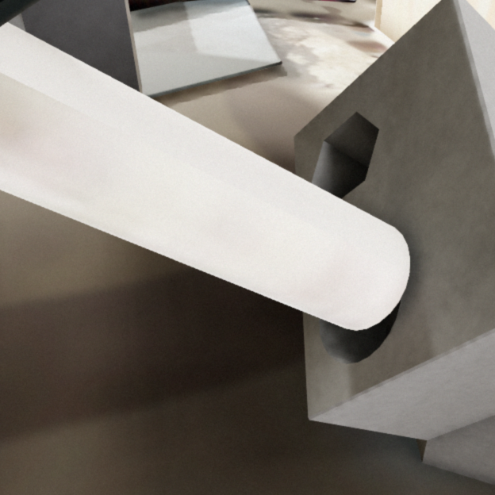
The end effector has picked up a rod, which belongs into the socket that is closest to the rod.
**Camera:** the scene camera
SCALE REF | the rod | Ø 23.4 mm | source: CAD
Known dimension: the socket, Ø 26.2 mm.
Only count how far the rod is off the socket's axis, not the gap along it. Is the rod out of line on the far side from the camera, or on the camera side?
On the camera side, 3.6 mm.
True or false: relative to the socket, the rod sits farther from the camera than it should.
False
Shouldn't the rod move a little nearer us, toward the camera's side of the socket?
No
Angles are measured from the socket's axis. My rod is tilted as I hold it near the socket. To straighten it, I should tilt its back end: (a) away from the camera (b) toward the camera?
a
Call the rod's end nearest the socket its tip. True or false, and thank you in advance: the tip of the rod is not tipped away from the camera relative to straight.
False
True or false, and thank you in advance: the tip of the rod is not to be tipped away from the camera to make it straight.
True
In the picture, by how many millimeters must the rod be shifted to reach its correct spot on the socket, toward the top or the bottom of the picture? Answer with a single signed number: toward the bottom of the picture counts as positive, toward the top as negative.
+6.3 mm
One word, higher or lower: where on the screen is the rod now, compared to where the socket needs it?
higher
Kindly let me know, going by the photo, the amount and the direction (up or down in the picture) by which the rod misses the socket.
Up, 6.3 mm
